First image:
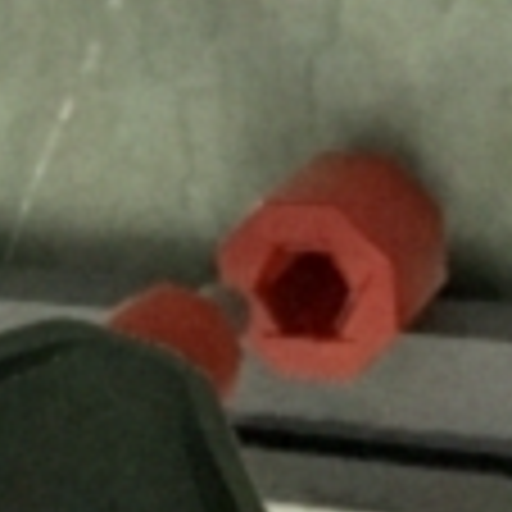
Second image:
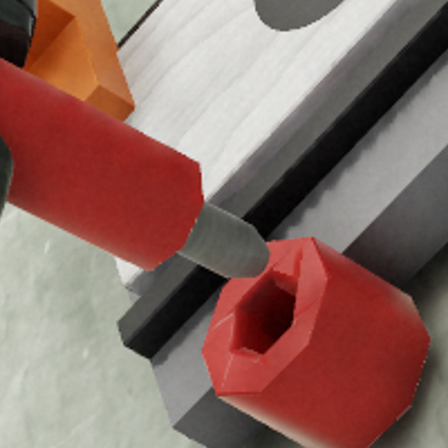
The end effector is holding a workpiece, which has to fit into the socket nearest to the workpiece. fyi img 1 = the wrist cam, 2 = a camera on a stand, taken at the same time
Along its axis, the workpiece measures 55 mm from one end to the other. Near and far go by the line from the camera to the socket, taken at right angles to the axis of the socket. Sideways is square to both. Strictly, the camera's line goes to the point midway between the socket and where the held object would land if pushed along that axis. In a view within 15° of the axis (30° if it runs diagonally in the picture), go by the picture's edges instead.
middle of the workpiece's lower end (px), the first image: [233, 304]
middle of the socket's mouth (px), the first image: [306, 292]
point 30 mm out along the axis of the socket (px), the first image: [169, 430]
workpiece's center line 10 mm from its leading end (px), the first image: [191, 340]
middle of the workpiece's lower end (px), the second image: [259, 261]
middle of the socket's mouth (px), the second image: [262, 315]
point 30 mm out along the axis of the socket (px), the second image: [43, 185]
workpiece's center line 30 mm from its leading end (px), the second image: [33, 146]
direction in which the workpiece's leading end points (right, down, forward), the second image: [0.79, 0.41, 0.45]
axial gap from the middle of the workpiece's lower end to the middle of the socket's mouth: 5.3 mm
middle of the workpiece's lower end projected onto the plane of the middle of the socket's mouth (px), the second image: [296, 284]
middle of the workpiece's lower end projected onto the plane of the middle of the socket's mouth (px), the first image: [255, 283]
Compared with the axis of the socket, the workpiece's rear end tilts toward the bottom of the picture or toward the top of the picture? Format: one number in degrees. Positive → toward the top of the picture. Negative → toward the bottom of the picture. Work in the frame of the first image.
1
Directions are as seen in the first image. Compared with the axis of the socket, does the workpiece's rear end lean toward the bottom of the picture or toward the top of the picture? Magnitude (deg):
up, 1°
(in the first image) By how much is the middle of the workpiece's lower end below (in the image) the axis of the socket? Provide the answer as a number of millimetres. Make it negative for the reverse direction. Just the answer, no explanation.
-3.9
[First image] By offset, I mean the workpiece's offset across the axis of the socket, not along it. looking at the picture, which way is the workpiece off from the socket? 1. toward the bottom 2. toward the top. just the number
2
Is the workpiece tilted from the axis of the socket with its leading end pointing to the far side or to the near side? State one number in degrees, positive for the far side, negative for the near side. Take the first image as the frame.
4
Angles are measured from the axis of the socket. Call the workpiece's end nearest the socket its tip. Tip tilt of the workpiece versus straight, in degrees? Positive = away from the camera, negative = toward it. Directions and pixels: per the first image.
+4°
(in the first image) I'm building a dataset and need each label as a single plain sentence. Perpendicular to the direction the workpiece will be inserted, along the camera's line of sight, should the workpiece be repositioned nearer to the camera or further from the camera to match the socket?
It should be repositioned nearer to the camera.
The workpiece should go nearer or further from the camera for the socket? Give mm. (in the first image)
Nearer, 3.4 mm.
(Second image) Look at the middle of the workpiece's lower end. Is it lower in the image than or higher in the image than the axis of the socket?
higher
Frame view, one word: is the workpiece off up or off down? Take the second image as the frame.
up
